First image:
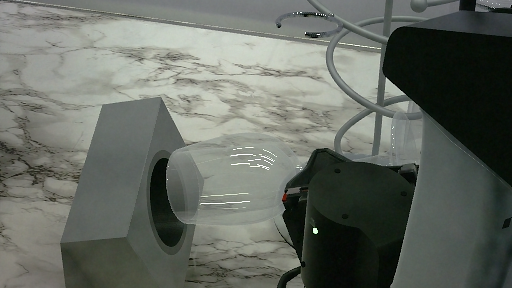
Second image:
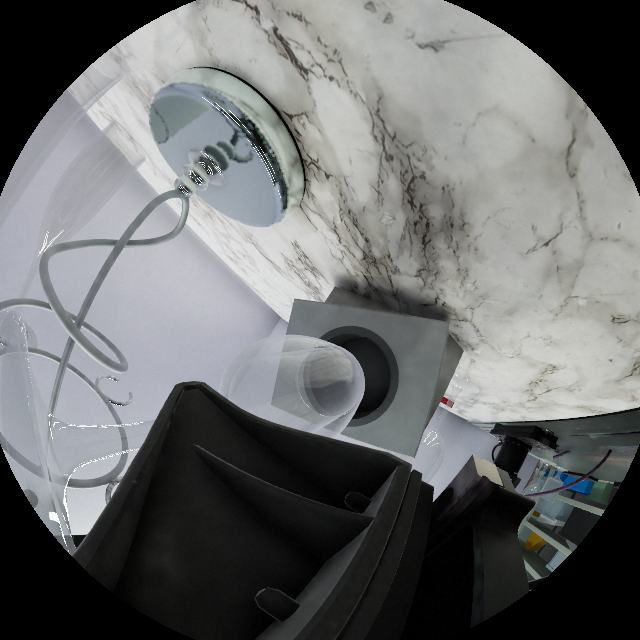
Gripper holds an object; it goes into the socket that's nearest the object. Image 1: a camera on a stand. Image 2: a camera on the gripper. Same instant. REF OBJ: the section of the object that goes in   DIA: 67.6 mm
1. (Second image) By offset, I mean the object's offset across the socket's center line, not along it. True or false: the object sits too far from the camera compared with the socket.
True

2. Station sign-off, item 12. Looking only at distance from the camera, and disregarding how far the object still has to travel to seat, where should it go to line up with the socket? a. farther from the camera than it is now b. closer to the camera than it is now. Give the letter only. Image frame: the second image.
b

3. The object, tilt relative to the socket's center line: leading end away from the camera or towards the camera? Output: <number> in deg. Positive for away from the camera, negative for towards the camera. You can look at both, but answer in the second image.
1

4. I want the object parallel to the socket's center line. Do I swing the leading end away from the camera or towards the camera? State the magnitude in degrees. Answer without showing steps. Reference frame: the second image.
Towards, 1°

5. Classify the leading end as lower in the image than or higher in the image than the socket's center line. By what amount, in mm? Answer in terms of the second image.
Lower, 2 mm

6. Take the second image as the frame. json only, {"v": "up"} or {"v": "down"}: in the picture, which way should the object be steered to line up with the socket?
{"v": "up"}

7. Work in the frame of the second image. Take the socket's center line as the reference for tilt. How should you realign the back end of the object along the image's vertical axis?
Tilt it up

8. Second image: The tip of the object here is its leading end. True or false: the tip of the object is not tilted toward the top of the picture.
False

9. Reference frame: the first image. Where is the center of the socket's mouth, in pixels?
(168, 202)

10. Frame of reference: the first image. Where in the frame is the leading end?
(183, 186)

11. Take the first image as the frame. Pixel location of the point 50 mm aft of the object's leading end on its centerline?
(241, 179)

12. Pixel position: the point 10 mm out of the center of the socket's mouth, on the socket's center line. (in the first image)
(180, 201)

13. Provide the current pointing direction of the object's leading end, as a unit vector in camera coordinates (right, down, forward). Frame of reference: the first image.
[-0.92, 0.13, 0.37]

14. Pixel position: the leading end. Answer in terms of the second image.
(328, 382)

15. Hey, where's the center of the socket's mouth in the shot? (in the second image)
(347, 376)

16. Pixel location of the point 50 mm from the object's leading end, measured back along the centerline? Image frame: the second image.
(292, 394)

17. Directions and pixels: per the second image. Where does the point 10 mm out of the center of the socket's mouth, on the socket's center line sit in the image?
(342, 377)

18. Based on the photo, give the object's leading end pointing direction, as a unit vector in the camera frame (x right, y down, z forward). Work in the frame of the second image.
[0.44, 0.09, 0.89]

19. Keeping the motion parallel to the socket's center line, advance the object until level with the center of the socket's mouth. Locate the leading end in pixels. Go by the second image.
(335, 381)

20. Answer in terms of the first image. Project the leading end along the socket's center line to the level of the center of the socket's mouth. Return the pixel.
(167, 187)

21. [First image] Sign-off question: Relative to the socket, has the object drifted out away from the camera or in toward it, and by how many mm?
Out away from the camera, 1 mm

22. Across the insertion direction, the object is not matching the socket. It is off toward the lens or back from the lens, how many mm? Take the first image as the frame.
Back from the lens, 1 mm.
